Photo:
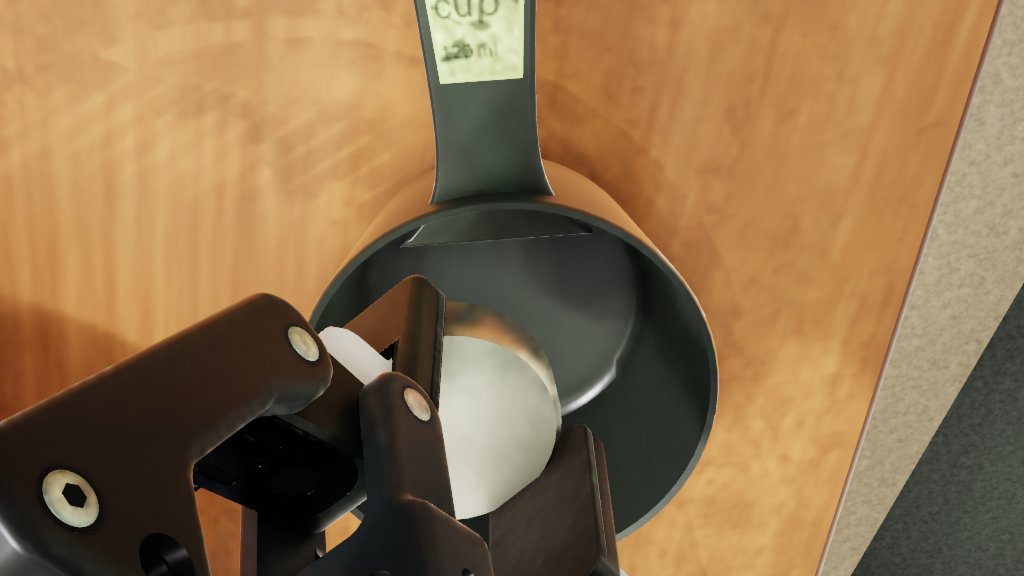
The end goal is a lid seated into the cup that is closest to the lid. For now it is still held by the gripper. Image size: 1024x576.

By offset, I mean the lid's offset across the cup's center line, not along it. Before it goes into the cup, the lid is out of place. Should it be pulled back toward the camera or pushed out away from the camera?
Pushed out
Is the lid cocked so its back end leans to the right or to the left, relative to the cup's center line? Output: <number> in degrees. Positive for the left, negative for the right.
-2.7
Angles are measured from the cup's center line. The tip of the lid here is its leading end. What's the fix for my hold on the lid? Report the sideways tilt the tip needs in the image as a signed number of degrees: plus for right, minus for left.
2.7°
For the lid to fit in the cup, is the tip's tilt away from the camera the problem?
Yes
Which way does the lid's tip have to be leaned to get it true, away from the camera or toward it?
Toward
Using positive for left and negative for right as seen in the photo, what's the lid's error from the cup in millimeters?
+11 mm
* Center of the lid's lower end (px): (447, 399)
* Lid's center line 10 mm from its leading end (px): (449, 429)
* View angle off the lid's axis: 30.7°
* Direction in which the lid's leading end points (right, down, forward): [-0.08, -0.43, 0.90]
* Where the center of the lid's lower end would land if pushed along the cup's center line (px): (448, 339)
